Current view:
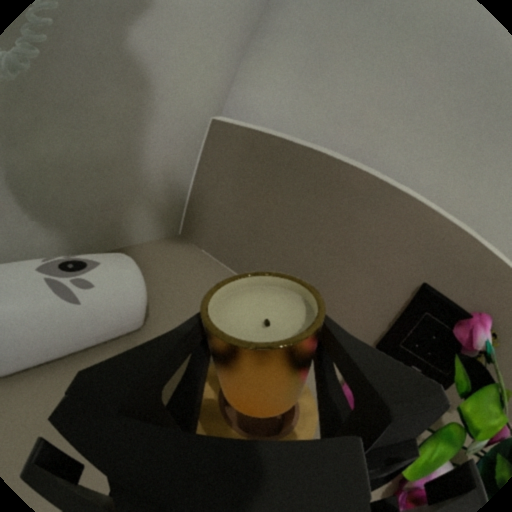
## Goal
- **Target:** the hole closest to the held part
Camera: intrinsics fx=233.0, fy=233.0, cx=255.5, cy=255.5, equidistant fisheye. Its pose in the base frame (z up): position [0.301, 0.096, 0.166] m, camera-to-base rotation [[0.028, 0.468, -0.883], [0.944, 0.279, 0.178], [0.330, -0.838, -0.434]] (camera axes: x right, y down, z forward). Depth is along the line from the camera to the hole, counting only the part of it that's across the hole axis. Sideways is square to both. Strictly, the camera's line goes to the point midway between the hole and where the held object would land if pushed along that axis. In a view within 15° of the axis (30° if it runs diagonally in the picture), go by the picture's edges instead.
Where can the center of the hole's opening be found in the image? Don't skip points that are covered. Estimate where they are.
x=260, y=402
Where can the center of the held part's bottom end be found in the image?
x=262, y=384
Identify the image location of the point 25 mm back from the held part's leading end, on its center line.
x=262, y=358
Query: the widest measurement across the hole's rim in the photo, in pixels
74 px
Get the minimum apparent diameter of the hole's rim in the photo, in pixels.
61 px
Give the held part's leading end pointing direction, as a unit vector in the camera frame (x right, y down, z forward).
[0.02, 0.90, 0.43]
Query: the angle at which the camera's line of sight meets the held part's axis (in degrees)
33°
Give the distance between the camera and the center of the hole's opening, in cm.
16.6 cm
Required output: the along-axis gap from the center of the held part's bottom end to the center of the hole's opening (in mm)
24.5 mm
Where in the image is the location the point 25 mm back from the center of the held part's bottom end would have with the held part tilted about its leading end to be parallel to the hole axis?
x=279, y=361
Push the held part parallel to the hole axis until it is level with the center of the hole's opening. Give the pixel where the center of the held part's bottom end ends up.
x=249, y=401
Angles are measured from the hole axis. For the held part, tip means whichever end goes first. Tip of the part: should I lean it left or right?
Left.
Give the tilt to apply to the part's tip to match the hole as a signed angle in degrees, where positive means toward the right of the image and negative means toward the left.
-18°
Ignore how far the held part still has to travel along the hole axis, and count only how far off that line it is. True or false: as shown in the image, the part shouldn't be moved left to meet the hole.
True
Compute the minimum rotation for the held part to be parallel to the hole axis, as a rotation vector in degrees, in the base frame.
[-20, 3, 0]
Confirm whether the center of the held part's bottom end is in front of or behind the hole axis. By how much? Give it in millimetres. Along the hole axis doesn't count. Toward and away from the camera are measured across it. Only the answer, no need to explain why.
In front, 4.4 mm
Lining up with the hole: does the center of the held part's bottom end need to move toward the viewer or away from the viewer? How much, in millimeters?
Away, 4.4 mm
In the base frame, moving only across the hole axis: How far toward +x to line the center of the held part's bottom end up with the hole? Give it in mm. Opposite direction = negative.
0.2
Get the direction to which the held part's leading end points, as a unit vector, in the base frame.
[0.04, 0.34, -0.94]
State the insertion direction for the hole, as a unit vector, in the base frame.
[0.00, 0.00, -1.00]
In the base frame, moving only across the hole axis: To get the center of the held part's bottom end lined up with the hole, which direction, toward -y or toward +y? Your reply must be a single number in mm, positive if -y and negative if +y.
-7.9
